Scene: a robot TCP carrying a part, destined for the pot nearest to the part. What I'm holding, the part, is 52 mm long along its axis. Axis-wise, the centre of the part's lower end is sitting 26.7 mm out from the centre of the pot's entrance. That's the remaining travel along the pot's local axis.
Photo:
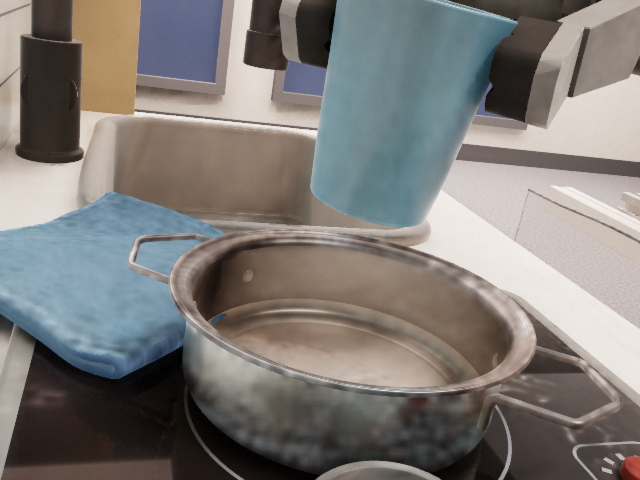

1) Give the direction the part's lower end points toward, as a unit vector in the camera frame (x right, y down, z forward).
[-0.24, 0.89, 0.39]

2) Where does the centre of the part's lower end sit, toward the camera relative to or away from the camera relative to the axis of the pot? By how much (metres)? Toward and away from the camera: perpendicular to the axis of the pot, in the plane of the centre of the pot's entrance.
0.0009 m toward

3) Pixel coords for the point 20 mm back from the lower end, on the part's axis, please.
(390, 128)

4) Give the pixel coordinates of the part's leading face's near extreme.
(364, 221)

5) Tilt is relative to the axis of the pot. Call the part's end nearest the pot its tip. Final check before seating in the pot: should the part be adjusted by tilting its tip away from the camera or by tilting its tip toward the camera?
It should be adjusted by tilting its tip 3° toward the camera.

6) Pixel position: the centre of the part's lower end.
(368, 201)

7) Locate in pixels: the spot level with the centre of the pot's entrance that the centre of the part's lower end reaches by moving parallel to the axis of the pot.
(351, 292)

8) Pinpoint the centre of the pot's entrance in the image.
(349, 290)

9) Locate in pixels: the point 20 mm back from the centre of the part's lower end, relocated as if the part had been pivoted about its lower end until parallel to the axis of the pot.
(382, 126)

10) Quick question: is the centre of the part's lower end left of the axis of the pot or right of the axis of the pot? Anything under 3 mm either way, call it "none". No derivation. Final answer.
none
